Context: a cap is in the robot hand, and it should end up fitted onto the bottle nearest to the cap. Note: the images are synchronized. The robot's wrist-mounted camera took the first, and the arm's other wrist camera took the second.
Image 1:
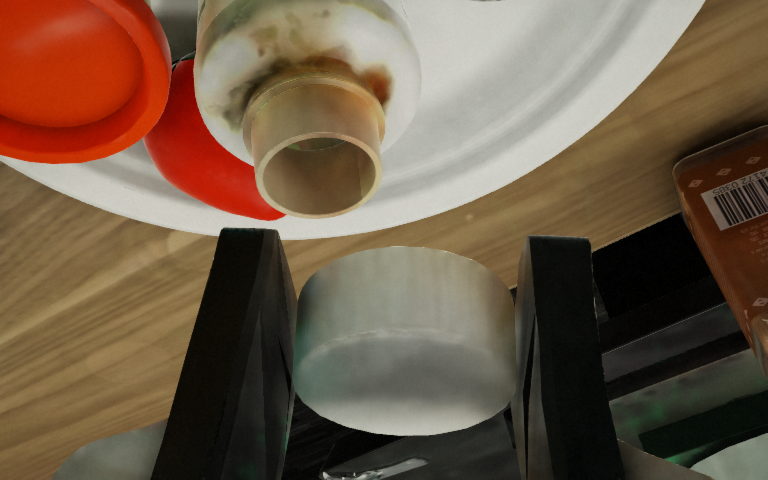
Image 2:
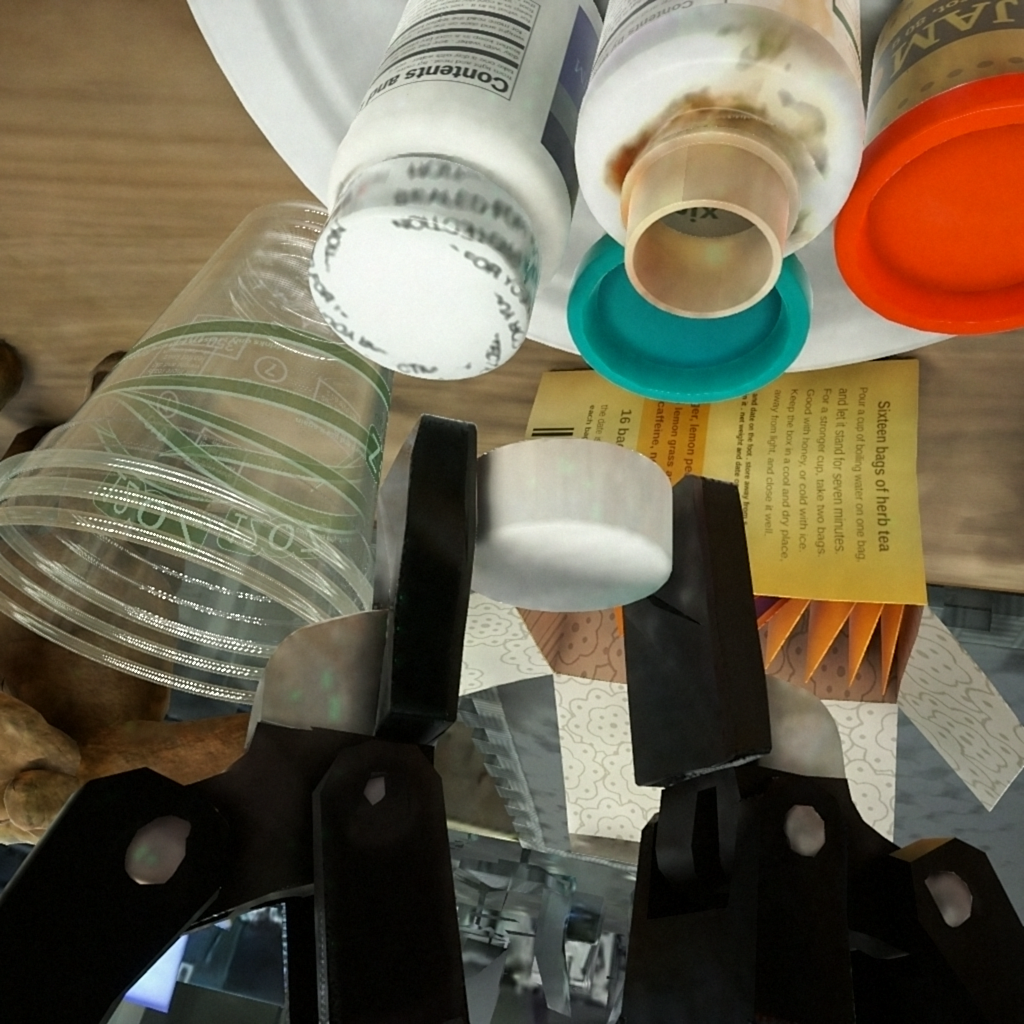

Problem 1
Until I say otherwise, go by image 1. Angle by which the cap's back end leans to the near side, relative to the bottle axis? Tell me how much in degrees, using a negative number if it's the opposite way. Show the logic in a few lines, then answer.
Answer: If it were straight, the cap would be seen about 58° from end-on
It's seen about 57° from end-on
Its back end leans 58 - 57 = 1° to the near side, so its leading end points to the far side
So: 1
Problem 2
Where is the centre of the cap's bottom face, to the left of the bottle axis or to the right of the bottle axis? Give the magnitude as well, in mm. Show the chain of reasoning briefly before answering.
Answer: Leading end at (405, 309), bottle at (320, 179)
Gap along the axis ≈ 35.7 mm
Pushed straight on, it lands at (368, 119)
Its miss has a component of 57.4 px right
Scale that way ≈ 6.14 px/mm
Offset = 57.4 / 6.14 = 9.3 mm
So: right, 9.3 mm
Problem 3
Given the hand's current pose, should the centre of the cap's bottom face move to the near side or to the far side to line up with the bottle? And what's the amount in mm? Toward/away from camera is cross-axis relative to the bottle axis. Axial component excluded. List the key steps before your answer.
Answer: Image 1: leading end at (405, 309), bottle at (320, 179)
Image 2: leading end at (562, 492), bottle at (701, 264)
Let g be the gap along the axis, d the offset away from image 1's camera, and s the offset to the right in image 1
s ≈ 9.3 mm
In image 1 it looks 17.6 mm out along the axis: 0.73 g + 0.68 d - 0.04 s = 17.6
In image 2 it looks 29.0 mm out along the axis: 0.67 g - 0.67 d - 0.31 s = 29.0
Solving: g = 35.7 mm, d = -11.9 mm
So: far side, 11.9 mm
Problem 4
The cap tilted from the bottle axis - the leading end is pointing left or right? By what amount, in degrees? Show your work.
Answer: Leading end at (405, 309)
10 mm back along its center line: (404, 380)
If it were straight, that would be at (419, 380)
The difference has a component of 15.0 px left
At about 8.43 px/mm, that's 15.0 / 8.43 = 1.8 mm
Its back end leans asin(1.8 / 10) = 10° that way, so its leading end points right
So: right, 10°
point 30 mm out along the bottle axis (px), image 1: (338, 330)
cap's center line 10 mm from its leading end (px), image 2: (561, 564)
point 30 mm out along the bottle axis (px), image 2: (678, 435)
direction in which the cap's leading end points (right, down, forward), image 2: [0.04, -0.89, 0.46]
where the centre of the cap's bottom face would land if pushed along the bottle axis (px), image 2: (604, 292)
